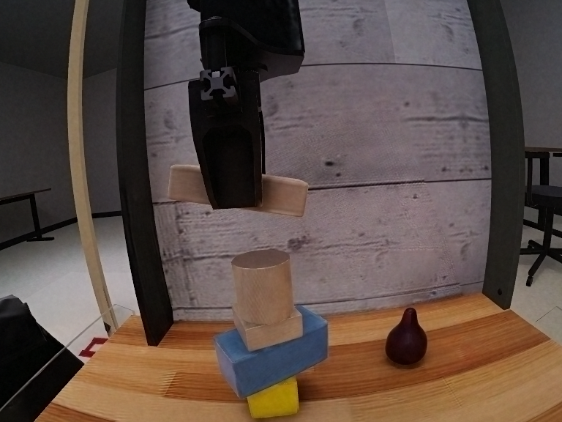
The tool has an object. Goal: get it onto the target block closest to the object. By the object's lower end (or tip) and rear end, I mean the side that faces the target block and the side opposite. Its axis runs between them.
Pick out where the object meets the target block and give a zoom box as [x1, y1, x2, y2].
[130, 130, 320, 320]
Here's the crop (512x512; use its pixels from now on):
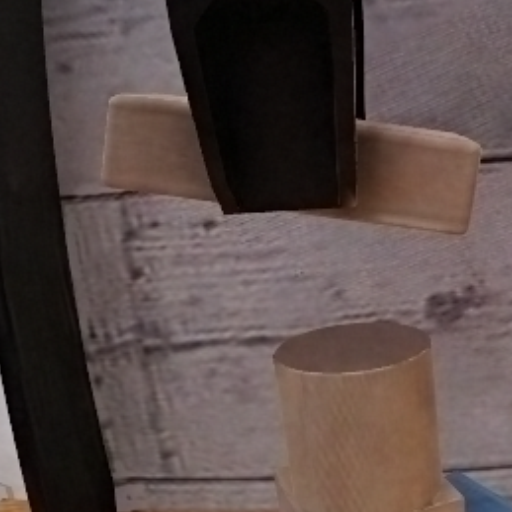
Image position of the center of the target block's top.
[351, 344]
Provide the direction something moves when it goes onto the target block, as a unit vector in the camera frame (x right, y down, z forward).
[0.09, 0.98, 0.17]
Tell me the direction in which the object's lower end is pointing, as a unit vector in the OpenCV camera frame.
[-0.14, 0.98, 0.15]
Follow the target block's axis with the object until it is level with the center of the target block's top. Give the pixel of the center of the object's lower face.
[305, 346]
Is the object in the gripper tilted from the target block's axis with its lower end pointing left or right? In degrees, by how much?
Left, 13 degrees
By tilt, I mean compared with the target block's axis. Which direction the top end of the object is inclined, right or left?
It is inclined to the right.
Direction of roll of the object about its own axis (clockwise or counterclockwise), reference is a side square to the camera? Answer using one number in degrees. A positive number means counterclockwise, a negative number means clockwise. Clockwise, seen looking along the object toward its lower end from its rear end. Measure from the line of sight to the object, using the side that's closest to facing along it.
-4
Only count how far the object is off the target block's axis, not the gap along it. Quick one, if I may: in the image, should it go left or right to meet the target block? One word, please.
right
